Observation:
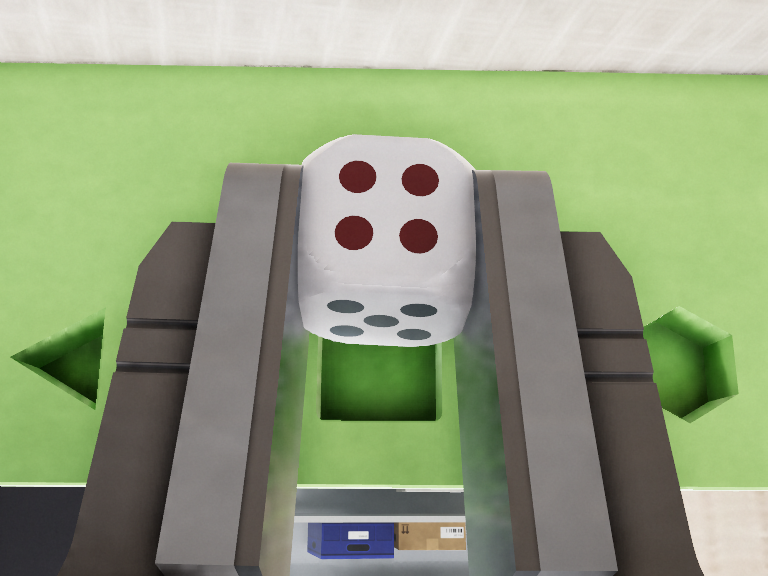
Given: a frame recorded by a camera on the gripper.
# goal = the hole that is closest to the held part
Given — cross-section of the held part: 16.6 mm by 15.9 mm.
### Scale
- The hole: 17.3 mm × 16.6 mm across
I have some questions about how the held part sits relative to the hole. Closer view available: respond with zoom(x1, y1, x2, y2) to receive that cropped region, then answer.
zoom(200, 190, 540, 530)
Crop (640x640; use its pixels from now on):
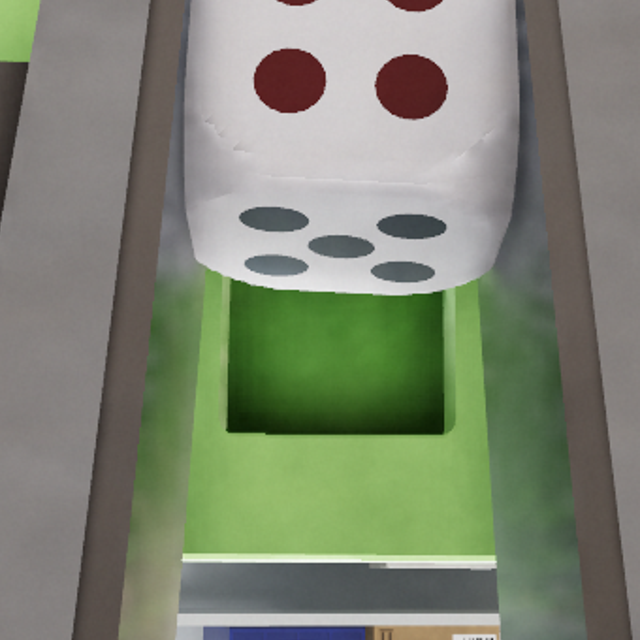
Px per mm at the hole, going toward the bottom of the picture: 13.5
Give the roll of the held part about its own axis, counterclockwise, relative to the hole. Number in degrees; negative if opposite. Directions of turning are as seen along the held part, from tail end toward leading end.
-2
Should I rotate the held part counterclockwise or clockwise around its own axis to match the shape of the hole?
Counterclockwise
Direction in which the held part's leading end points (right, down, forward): [-0.03, 0.38, 0.92]
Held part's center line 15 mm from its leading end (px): (352, 45)
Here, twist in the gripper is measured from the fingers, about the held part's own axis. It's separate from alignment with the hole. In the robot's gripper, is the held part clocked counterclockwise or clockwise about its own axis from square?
Clockwise
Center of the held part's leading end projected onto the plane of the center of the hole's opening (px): (337, 256)
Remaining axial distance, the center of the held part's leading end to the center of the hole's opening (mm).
Unclear when looking along the axis: roughly 22 to 34 mm. A side view would settle it.
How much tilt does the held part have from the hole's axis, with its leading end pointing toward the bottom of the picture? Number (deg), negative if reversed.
8
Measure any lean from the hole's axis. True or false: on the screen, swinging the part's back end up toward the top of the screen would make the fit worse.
True
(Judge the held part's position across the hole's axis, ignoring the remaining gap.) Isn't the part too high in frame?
Yes
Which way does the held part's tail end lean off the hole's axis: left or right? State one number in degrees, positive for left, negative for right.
0
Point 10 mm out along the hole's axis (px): (340, 296)
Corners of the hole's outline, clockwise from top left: (224, 210), (453, 213), (456, 435), (217, 433)
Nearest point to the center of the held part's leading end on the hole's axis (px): (345, 249)
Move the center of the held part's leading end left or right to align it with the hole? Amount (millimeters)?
Right, 0.1 mm
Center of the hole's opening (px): (338, 321)
